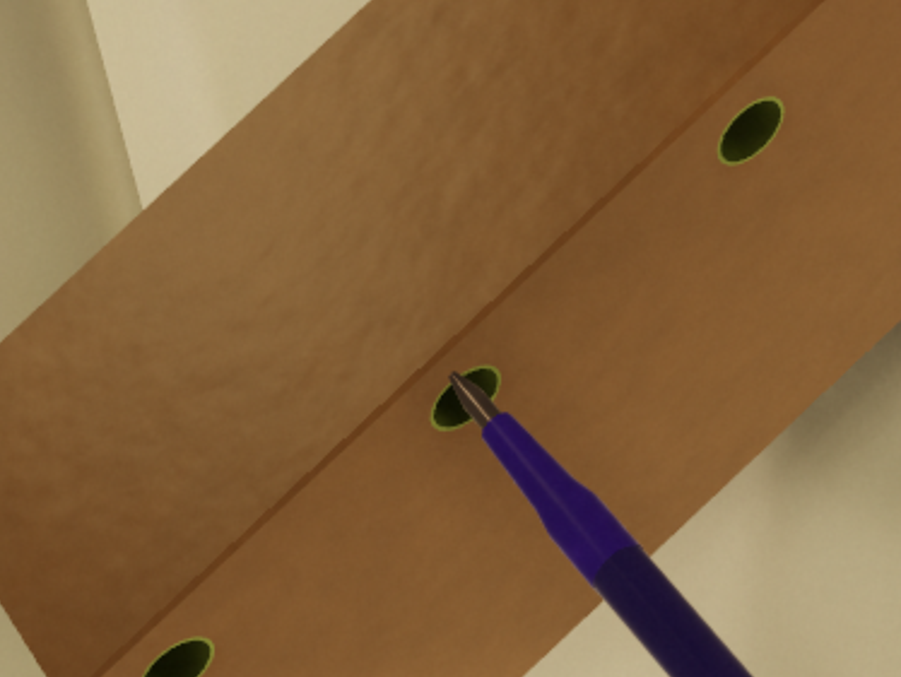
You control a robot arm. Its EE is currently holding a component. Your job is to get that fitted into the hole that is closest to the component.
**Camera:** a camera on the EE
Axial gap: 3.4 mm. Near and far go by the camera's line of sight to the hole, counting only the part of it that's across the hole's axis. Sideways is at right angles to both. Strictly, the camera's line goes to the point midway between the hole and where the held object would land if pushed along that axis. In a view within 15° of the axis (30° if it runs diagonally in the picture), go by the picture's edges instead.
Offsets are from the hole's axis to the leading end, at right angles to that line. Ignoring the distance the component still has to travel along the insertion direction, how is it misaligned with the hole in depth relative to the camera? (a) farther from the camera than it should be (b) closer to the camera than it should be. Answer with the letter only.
b
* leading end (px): x=452, y=375
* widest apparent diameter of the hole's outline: 78 px
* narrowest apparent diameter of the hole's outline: 39 px
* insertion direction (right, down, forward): [-0.55, -0.56, 0.62]
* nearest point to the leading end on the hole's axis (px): x=491, y=428
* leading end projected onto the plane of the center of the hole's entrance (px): x=426, y=344
